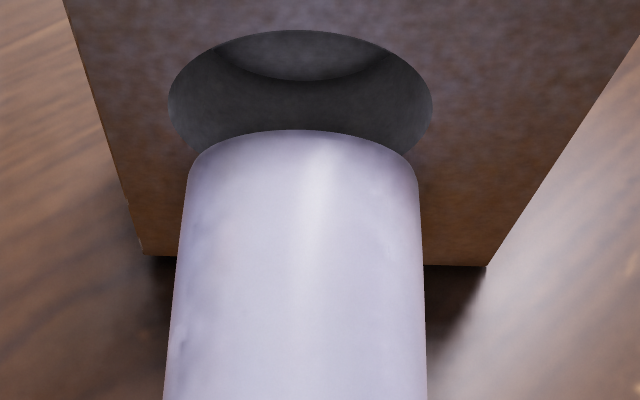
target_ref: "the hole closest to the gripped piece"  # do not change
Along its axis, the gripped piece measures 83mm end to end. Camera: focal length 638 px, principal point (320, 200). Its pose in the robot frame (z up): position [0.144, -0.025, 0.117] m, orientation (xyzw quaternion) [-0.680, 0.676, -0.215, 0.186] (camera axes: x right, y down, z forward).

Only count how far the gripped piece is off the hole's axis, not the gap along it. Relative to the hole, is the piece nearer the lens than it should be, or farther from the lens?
Farther
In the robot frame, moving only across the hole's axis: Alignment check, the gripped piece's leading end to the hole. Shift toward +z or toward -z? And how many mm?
10.7 mm +z
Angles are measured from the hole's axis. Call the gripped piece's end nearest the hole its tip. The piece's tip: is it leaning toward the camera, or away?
toward
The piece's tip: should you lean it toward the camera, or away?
away
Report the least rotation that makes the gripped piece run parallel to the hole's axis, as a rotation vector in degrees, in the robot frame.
[0, 7, 1]
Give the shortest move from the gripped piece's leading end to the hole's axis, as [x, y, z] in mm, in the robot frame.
[0.0, 0.6, 10.7]
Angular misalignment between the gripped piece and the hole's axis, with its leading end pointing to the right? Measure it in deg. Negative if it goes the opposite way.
1
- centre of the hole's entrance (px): (300, 116)
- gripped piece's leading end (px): (303, 176)
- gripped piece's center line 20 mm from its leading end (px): (299, 302)
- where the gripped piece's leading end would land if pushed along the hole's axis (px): (303, 161)
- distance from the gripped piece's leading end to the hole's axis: 10.7 mm
